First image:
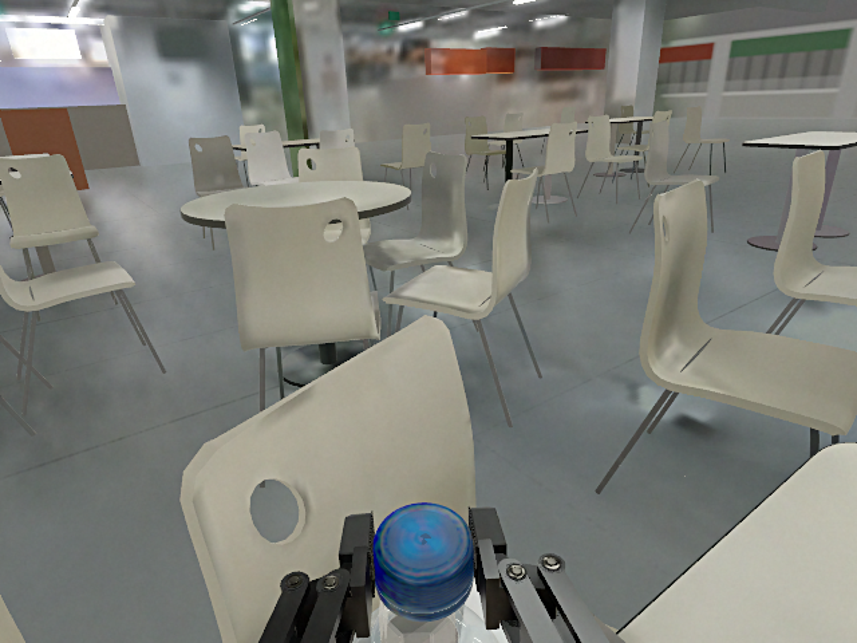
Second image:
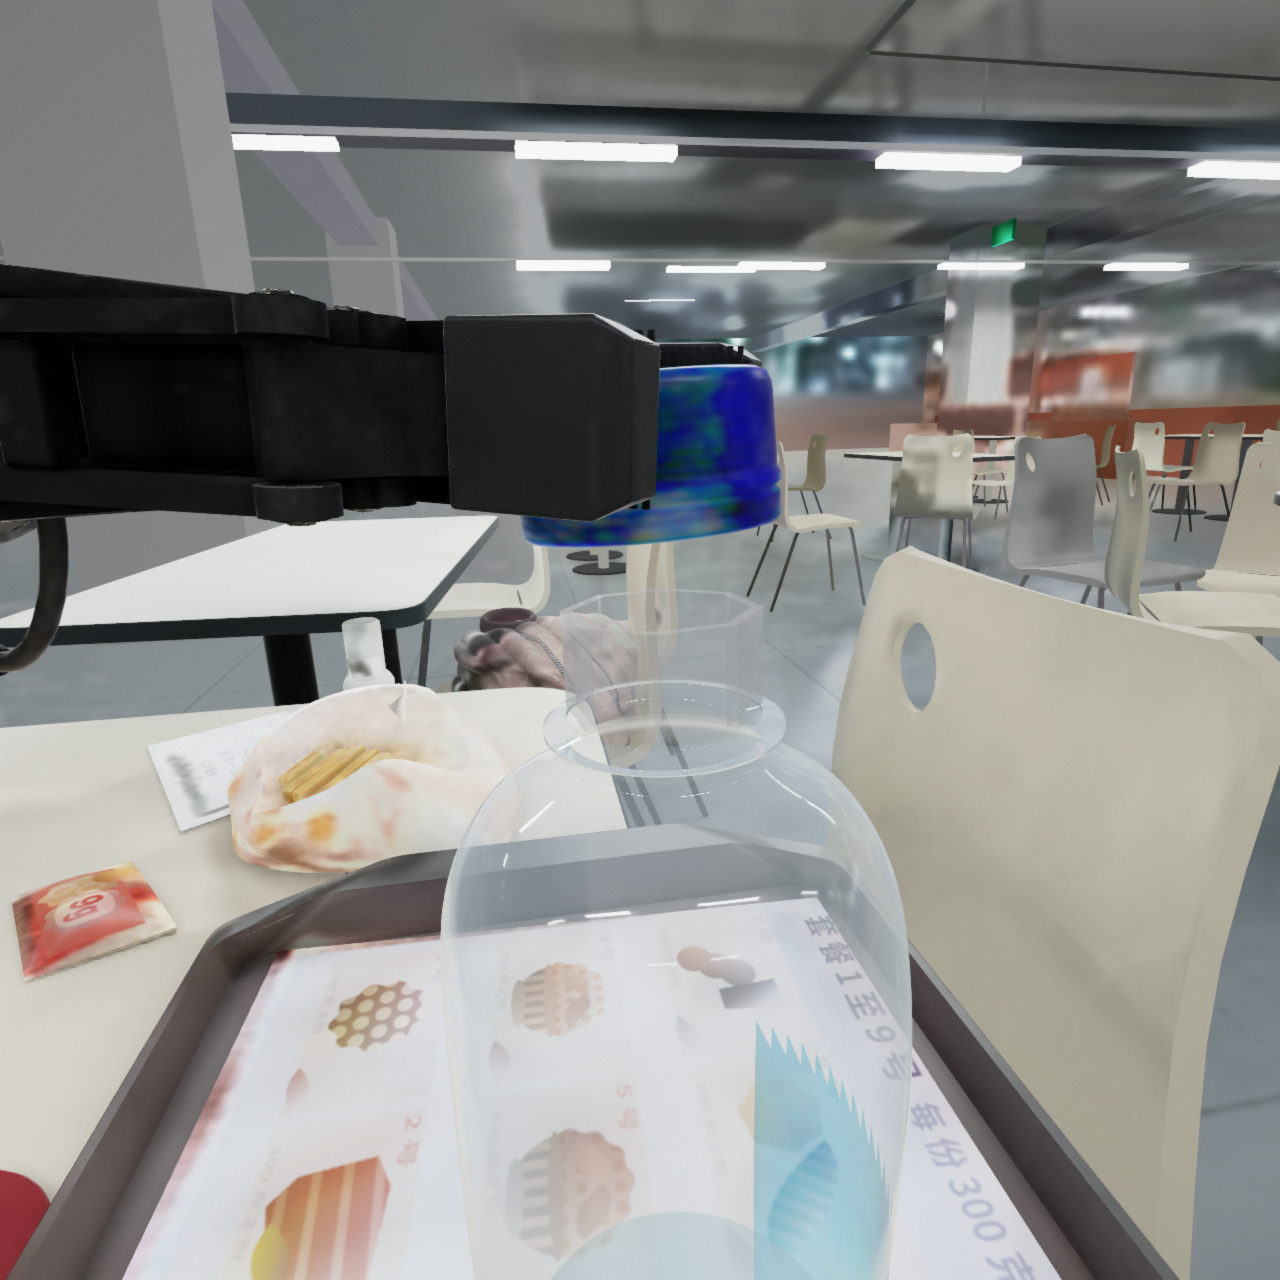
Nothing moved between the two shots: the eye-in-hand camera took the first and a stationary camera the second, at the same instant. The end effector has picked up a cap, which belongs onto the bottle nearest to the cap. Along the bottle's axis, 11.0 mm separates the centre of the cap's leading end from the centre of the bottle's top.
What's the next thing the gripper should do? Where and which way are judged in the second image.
Swing the cap's top 3° to the right, pivoting on its leading end. Move the cap 0.3 cm away from the viewer. Then guide it straight on.

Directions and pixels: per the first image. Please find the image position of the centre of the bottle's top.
(417, 601)

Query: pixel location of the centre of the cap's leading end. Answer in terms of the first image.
(424, 576)

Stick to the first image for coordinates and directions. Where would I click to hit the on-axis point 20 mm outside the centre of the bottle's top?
(414, 556)

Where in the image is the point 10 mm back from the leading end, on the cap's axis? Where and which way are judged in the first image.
(423, 554)

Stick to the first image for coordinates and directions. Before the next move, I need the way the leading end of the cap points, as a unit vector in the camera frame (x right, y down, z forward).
[0.02, 0.89, 0.45]

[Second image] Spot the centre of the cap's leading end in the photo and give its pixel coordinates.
(651, 526)

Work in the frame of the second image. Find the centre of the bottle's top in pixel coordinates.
(661, 608)

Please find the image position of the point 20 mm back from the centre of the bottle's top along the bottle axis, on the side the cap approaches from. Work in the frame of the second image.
(656, 449)

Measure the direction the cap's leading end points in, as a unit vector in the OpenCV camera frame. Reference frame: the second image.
[0.09, 0.96, 0.26]

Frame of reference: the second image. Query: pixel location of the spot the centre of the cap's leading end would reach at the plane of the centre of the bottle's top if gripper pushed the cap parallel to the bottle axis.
(654, 613)

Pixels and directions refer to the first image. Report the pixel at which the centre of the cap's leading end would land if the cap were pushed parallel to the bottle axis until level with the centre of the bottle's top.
(425, 600)

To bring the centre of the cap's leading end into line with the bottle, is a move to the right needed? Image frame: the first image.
no

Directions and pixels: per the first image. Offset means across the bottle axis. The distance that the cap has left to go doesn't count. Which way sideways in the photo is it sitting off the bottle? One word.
right
